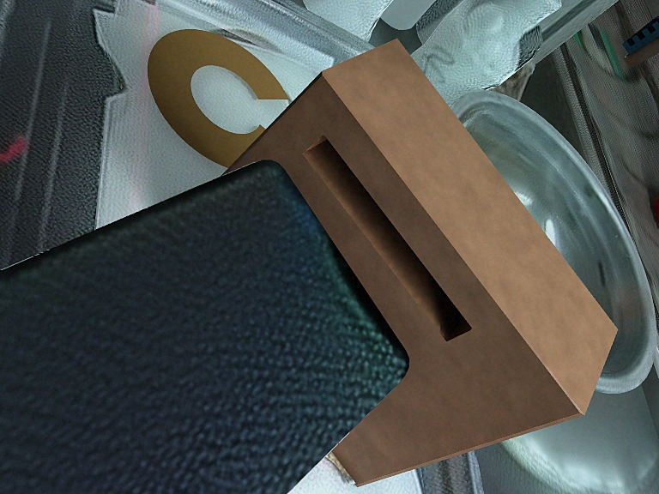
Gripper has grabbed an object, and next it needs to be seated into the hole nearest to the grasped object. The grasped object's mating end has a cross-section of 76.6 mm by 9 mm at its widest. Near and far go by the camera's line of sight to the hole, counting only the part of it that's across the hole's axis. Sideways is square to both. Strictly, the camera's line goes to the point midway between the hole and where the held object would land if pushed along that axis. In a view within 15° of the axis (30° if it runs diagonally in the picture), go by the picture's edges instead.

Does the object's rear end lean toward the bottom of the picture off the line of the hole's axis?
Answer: No

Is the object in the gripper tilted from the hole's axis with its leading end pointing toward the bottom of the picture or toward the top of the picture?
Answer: Down

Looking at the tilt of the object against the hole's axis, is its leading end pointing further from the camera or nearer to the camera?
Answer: Nearer

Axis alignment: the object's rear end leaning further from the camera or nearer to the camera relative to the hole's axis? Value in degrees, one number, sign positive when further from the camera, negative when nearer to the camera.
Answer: 5

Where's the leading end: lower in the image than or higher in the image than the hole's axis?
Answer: Higher

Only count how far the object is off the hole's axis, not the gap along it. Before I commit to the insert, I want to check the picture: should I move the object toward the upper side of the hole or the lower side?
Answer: Move it toward the lower side in the picture.

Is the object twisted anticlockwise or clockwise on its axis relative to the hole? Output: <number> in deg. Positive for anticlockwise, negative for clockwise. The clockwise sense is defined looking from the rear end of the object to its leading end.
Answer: -1

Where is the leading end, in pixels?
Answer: [339, 264]

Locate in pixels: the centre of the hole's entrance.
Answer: [386, 240]

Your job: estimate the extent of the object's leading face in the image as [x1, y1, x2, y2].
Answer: [267, 159, 414, 367]

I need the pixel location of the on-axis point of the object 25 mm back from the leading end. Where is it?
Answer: [283, 301]

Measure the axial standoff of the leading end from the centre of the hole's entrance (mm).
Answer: 25.7

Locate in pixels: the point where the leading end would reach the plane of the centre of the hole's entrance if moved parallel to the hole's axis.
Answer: [379, 229]
